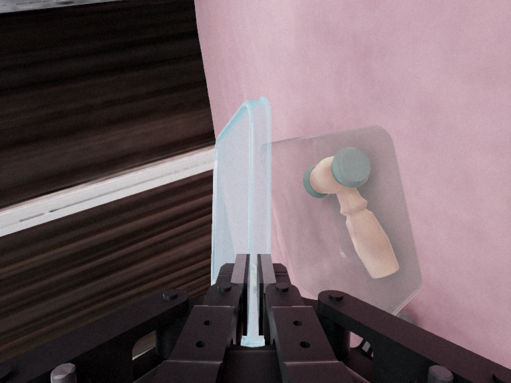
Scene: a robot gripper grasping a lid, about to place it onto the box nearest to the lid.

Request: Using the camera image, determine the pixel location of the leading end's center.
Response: (241, 219)
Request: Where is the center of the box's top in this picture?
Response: (310, 228)
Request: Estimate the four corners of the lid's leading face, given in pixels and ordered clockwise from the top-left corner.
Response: (271, 85), (270, 364), (221, 304), (225, 138)
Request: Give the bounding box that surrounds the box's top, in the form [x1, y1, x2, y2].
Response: [256, 130, 384, 345]
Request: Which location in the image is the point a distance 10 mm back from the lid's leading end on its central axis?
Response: (227, 219)
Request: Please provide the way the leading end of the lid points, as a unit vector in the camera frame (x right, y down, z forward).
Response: [0.95, 0.04, 0.31]
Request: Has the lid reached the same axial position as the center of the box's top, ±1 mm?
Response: no
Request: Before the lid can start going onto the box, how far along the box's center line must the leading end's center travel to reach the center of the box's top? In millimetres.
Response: 44.1 mm
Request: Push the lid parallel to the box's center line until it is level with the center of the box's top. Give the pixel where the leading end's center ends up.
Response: (295, 197)
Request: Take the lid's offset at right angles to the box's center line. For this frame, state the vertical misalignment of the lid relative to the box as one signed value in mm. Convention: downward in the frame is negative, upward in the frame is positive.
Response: +24.7 mm
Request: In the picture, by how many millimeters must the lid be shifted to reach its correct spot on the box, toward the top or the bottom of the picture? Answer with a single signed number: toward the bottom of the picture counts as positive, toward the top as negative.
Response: +24.7 mm
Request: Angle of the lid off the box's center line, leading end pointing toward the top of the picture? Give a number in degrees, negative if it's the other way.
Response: -22
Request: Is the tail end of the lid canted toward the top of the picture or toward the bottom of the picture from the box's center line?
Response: up
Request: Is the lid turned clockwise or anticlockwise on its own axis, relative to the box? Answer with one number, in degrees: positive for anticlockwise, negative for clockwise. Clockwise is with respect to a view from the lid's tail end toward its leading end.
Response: 10
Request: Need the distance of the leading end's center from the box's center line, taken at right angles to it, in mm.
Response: 24.8
